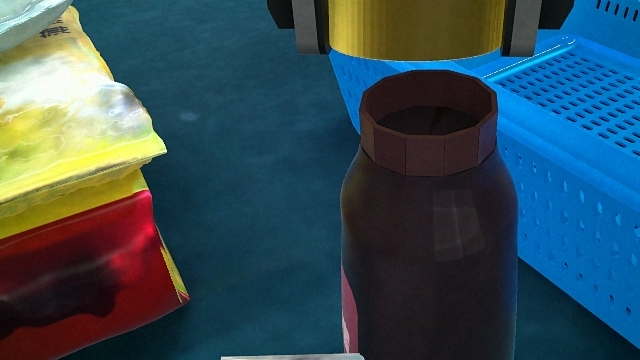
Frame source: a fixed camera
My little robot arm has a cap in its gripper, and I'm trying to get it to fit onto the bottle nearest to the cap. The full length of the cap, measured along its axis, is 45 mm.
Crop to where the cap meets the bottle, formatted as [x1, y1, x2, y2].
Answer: [280, 0, 560, 280]
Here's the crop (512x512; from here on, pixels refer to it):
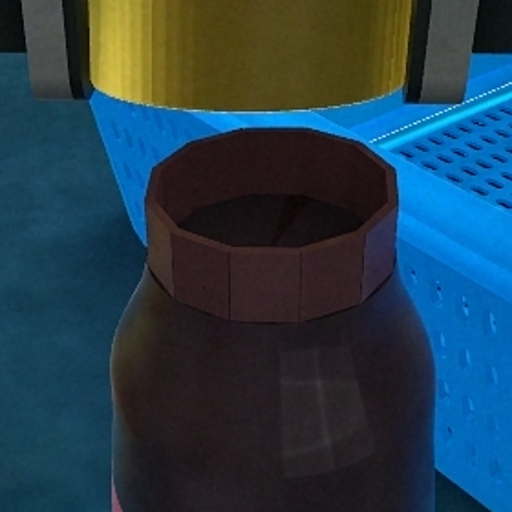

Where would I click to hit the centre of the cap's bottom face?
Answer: (245, 78)

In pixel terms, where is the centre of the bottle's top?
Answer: (270, 185)

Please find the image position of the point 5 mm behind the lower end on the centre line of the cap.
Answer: (246, 38)

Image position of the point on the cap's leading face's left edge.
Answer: (91, 78)

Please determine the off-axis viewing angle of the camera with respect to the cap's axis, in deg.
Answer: 79 deg

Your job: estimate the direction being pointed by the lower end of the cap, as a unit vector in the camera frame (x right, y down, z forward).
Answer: [0.03, 0.92, 0.40]

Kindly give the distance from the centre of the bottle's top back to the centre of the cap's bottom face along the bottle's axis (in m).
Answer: 0.0148 m

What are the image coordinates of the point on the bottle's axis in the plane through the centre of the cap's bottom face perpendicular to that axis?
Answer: (271, 84)

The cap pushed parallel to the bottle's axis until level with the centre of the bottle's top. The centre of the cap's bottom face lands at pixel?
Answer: (245, 177)

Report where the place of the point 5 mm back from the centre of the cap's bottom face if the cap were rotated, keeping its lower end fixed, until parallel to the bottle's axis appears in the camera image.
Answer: (245, 41)

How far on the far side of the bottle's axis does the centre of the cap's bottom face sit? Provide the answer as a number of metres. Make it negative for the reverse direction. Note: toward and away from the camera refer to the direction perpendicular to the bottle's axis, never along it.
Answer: 0.0021

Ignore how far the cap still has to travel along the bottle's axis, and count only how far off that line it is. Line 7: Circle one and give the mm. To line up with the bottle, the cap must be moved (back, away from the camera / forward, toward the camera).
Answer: Forward, toward the camera, 2.1 mm

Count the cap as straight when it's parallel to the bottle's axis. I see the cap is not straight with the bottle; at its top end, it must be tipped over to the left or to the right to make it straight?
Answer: It must be tipped to the left.

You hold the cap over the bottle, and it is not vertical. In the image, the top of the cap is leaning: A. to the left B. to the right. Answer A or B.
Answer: B

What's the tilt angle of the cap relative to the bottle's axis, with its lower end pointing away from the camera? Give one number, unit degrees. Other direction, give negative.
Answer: -14

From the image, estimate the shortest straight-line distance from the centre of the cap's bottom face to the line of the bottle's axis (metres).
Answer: 0.0039 m
